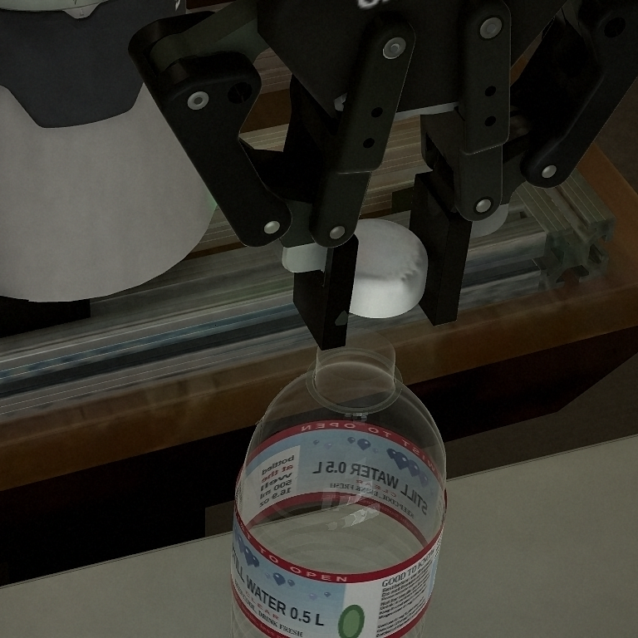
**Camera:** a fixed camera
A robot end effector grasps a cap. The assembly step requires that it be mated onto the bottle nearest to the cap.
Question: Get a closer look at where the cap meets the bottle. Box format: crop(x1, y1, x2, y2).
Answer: crop(270, 270, 500, 500)
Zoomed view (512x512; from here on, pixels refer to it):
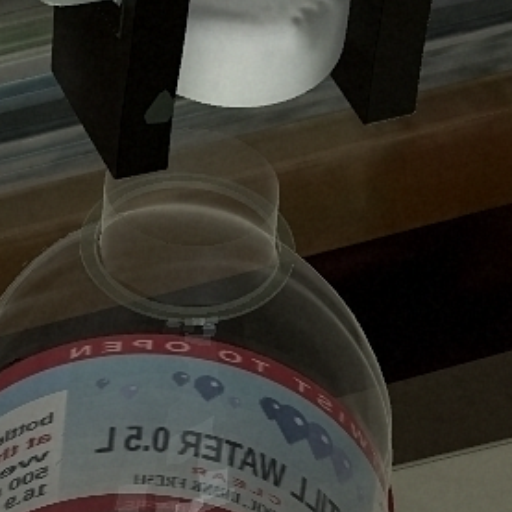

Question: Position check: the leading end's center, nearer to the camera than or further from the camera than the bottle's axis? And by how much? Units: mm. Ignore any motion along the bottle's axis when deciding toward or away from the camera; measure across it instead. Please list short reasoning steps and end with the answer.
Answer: Leading end at [228, 26], bottle at [191, 186]
Gap along the axis ≈ 31.0 mm
Pushed straight on, it lands at [213, 213]
Its miss has a component of 25.6 px nearer to the camera
Scale that way ≈ 5.28 px/mm
Offset = 25.6 / 5.28 = 4.8 mm
Answer: Nearer, 4.8 mm

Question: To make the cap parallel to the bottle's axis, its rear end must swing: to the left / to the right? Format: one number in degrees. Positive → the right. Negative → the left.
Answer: -3

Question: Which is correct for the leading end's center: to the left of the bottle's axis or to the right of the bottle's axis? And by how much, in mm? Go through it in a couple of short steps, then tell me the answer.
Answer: Leading end at [228, 26], bottle at [191, 186]
Gap along the axis ≈ 31.0 mm
Pushed straight on, it lands at [213, 213]
Its miss has a component of 23.4 px to the right
Scale that way ≈ 7.87 px/mm
Offset = 23.4 / 7.87 = 3.0 mm
Answer: Right, 3.0 mm

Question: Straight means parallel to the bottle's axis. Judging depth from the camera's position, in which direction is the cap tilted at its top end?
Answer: Toward the camera's position

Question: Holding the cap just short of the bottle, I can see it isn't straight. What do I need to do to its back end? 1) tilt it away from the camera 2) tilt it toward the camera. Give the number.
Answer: 1

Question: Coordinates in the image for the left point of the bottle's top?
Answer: [103, 179]

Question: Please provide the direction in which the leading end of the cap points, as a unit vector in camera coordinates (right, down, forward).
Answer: [-0.09, 0.69, 0.72]

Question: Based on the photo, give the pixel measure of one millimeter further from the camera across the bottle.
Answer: 5.2

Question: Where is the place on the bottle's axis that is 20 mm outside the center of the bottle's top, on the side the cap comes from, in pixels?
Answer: [201, 67]

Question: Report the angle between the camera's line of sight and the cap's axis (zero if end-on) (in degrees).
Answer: 46°
